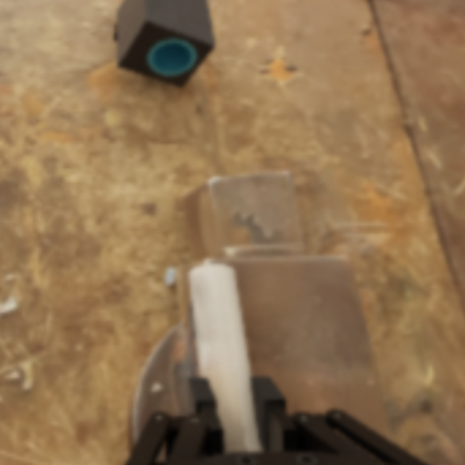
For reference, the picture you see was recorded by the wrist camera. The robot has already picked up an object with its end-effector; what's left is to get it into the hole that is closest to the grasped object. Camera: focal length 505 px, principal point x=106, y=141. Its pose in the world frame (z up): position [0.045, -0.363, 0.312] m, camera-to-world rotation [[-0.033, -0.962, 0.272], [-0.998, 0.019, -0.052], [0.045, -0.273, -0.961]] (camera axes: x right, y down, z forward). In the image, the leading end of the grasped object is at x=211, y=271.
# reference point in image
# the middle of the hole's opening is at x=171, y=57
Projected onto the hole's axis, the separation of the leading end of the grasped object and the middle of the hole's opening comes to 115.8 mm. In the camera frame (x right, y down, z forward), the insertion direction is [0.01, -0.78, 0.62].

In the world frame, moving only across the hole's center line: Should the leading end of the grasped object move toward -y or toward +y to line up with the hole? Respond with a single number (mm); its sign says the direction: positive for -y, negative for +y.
-9.9
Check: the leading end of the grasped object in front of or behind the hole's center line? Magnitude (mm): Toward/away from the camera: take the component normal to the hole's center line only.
behind, 12.9 mm
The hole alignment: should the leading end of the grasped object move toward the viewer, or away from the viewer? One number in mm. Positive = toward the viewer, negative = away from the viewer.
12.9
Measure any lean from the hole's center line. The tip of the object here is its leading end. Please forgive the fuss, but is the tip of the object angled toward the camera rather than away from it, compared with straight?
Yes
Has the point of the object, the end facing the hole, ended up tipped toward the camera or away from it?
Toward the camera
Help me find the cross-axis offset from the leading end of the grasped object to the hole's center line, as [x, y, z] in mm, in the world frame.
[4.8, 9.9, 9.9]
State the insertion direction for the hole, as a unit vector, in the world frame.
[0.92, -0.06, -0.38]
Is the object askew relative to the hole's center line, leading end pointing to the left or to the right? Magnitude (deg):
left, 1 degree
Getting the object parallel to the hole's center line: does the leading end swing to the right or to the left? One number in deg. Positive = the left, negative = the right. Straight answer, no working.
-1
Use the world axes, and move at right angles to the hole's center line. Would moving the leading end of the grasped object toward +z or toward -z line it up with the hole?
+z
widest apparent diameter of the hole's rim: 40 px
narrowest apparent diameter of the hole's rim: 29 px
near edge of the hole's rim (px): x=170, y=42
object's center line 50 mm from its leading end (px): x=229, y=409
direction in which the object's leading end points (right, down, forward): [-0.01, -0.83, 0.55]
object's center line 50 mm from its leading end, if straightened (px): x=228, y=407
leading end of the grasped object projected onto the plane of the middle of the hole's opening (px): x=187, y=73
